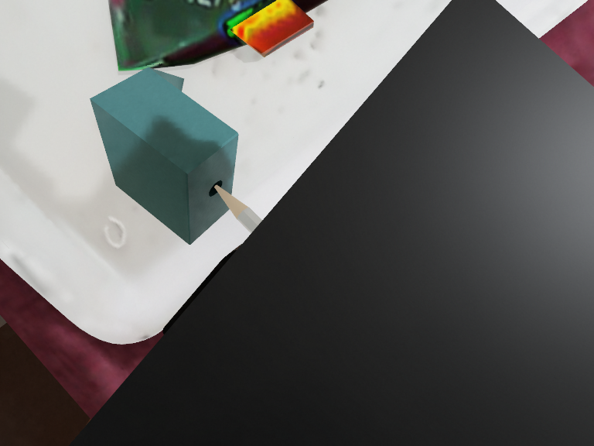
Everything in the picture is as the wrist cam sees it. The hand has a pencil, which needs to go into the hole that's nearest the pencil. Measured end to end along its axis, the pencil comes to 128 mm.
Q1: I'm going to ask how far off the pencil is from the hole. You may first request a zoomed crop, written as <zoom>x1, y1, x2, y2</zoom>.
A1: <zoom>190, 130, 290, 230</zoom>
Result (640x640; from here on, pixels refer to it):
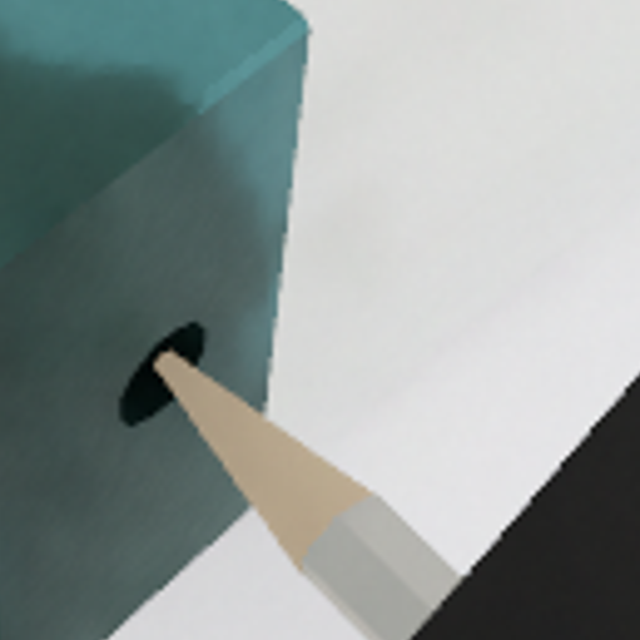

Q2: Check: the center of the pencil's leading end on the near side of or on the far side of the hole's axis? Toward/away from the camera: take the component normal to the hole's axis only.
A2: Near side

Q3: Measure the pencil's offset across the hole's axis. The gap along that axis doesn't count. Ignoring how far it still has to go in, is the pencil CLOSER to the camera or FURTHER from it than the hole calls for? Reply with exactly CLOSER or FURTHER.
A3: CLOSER

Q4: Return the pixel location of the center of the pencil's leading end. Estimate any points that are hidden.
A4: (163, 359)

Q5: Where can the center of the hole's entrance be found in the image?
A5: (163, 374)

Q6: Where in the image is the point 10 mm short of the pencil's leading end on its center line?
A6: (289, 484)

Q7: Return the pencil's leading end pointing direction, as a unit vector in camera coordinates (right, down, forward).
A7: [-0.71, -0.68, 0.17]

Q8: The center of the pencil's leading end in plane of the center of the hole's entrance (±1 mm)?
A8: Yes

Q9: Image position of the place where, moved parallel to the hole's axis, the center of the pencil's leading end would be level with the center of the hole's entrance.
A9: (161, 357)
